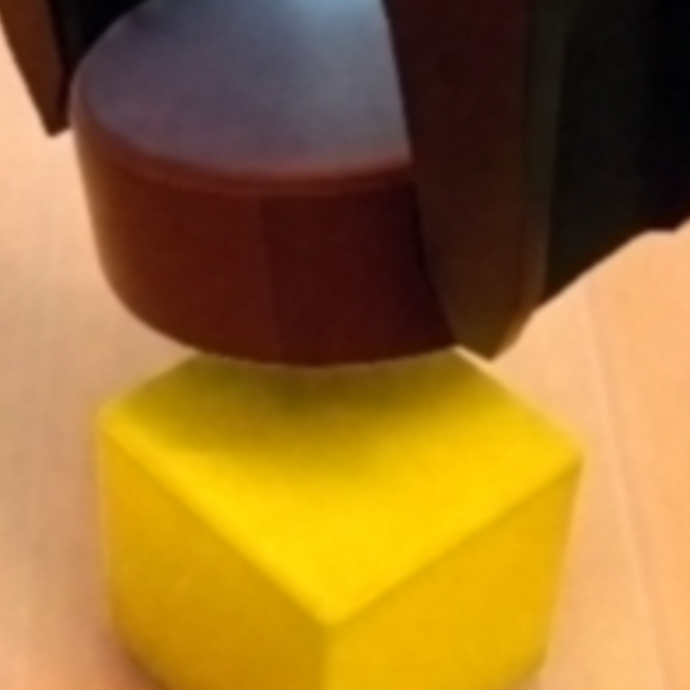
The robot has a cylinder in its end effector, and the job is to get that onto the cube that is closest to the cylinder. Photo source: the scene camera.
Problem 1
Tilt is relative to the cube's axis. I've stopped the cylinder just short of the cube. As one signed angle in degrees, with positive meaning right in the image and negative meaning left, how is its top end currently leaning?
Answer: -8°
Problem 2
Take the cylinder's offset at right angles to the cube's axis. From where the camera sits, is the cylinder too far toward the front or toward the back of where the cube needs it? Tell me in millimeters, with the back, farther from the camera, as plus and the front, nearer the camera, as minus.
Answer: +13 mm
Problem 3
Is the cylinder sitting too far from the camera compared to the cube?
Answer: Yes
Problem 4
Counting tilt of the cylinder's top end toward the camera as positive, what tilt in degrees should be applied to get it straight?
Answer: 7°
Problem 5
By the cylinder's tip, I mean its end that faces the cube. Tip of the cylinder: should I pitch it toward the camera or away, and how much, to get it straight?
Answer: Away, 7°
